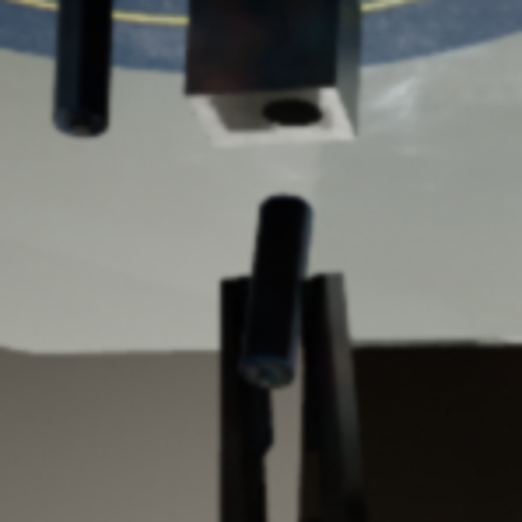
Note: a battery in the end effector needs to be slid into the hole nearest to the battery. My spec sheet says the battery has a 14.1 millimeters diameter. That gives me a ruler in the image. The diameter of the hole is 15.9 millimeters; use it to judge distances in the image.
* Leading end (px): [286, 209]
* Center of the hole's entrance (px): [292, 113]
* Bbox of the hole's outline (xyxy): [261, 98, 322, 127]
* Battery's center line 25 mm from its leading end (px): [276, 292]
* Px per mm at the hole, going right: 3.8
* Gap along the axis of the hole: 27.2 mm
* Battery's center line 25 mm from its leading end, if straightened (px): [282, 303]
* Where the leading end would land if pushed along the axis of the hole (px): [291, 108]
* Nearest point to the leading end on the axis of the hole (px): [287, 213]

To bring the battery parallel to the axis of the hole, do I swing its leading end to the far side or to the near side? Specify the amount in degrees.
13° to the near side
